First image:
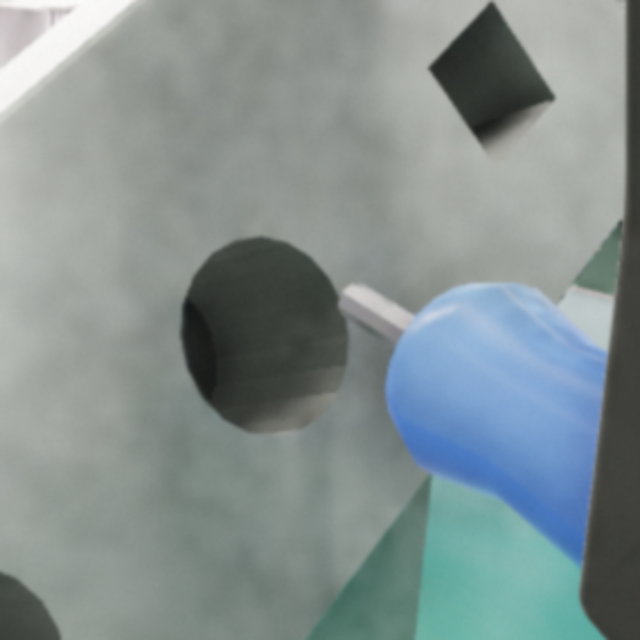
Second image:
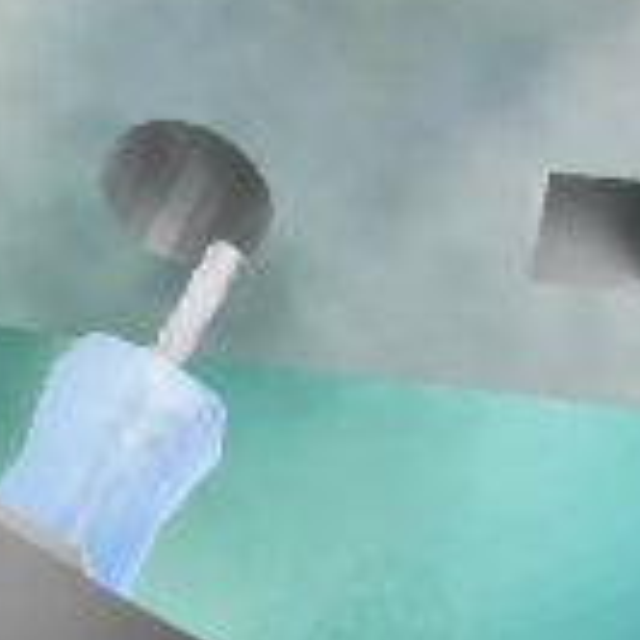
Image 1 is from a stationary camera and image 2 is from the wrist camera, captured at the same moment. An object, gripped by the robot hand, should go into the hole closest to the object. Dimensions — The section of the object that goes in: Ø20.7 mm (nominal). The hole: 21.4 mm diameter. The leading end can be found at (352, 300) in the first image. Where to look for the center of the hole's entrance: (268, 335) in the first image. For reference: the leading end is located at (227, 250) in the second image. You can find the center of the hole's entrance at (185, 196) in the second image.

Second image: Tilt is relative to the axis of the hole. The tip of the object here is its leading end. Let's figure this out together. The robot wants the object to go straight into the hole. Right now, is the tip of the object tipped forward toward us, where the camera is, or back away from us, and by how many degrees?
Forward toward us, 30 degrees.
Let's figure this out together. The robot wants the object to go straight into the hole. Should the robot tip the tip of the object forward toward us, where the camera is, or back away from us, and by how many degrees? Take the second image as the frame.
Back away from us, 30 degrees.
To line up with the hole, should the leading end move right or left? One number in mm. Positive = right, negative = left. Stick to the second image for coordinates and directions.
-7.2
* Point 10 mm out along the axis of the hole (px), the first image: (323, 324)
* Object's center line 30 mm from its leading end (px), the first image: (550, 423)
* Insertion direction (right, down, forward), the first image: [-0.62, 0.10, 0.78]
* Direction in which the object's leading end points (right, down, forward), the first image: [-0.63, -0.41, 0.66]
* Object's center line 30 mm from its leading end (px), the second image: (93, 483)
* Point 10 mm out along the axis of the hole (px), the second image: (155, 249)
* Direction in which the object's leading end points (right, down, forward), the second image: [0.50, -0.83, 0.25]
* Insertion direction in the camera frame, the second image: [0.39, -0.59, 0.70]
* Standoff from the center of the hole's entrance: 6.4 mm
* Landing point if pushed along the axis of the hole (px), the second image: (244, 215)
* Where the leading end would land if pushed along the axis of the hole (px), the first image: (317, 307)
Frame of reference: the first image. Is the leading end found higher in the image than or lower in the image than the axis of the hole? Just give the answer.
Higher
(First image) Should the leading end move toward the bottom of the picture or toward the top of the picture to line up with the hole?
Down
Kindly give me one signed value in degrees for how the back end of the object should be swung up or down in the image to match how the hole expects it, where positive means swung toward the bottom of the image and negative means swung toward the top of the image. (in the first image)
-30°
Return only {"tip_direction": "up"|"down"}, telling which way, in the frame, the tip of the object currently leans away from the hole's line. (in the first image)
{"tip_direction": "up"}
